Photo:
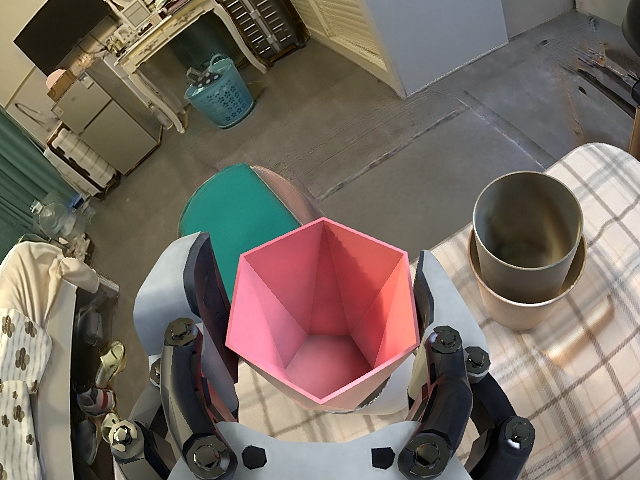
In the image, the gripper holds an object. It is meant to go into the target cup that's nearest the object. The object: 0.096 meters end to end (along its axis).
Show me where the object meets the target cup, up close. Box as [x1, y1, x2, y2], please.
[160, 150, 490, 480]
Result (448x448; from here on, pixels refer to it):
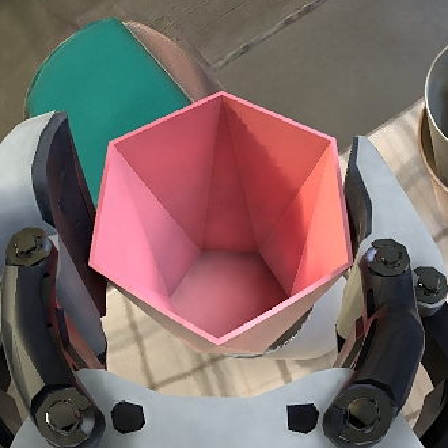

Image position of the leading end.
x=229, y=300

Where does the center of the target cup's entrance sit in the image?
x=246, y=284

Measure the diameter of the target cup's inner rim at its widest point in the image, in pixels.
144

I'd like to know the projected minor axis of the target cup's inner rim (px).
130

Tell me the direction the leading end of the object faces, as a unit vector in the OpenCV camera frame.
[0.05, 0.61, 0.79]

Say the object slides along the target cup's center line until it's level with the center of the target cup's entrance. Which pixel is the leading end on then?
x=246, y=306

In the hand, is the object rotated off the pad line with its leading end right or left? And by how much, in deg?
0 degrees

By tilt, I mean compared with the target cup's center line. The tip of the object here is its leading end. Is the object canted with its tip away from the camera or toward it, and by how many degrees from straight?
Tip away from the camera, 19°

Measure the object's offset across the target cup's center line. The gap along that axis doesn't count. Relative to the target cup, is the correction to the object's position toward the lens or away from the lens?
Away from the lens

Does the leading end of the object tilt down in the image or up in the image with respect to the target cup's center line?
down

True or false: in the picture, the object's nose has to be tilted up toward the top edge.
True
